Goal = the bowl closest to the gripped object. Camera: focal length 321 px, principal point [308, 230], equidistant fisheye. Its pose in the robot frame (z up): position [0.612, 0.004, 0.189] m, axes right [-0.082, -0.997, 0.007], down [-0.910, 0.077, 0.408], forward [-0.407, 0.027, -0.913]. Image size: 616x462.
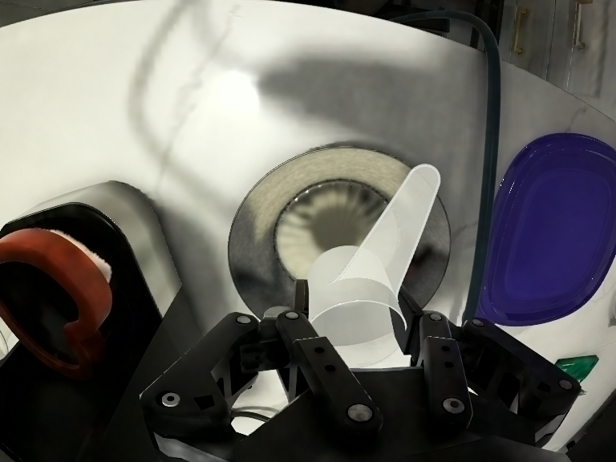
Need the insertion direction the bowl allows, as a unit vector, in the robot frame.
[0.00, 0.00, -1.00]
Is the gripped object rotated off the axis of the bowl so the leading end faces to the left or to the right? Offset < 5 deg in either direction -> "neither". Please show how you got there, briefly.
Leading end at [345, 276]
30 mm back along its center line: [351, 312]
If it were straight, that would be at [352, 308]
The difference has a component of 1.2 px to the left
At about 2.02 px/mm, that's 1.2 / 2.02 = 0.6 mm
Its back end leans asin(0.6 / 30) = 1° that way, so its leading end points to the right
=> neither
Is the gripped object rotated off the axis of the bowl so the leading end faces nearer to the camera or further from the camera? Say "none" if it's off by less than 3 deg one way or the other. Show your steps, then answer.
If it were straight, the gripped object would be seen about 33° from end-on
It's seen about 38° from end-on
Its back end leans 38 - 33 = 5° further from the camera, so its leading end points nearer to the camera
=> nearer
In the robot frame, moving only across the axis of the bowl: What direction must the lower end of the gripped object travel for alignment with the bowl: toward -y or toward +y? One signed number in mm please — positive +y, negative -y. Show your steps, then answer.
Move to the right ≈ 0.1 mm, along [0.15, -0.99, 0.00]
Move further from the camera ≈ -6.2 mm, along [-0.99, -0.15, 0.00]
y: 0.1 × -0.99 + -6.2 × -0.15 = 0.8 mm
=> 0.8
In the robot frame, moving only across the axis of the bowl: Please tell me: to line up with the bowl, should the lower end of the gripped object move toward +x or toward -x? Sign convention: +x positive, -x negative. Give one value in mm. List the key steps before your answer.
Move to the right ≈ 0.1 mm, along [0.15, -0.99, 0.00]
Move further from the camera ≈ -6.2 mm, along [-0.99, -0.15, 0.00]
x: 0.1 × 0.15 + -6.2 × -0.99 = 6.2 mm
=> 6.2
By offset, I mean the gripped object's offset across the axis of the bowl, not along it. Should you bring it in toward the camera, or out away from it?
In toward the camera
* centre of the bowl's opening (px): [342, 263]
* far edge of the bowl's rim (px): [358, 342]
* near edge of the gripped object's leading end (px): [339, 245]
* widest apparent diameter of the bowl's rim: 220 px
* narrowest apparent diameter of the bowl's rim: 193 px
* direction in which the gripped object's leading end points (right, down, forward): [-0.01, -0.49, 0.87]
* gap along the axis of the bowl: 4.5 mm
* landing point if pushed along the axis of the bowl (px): [344, 272]
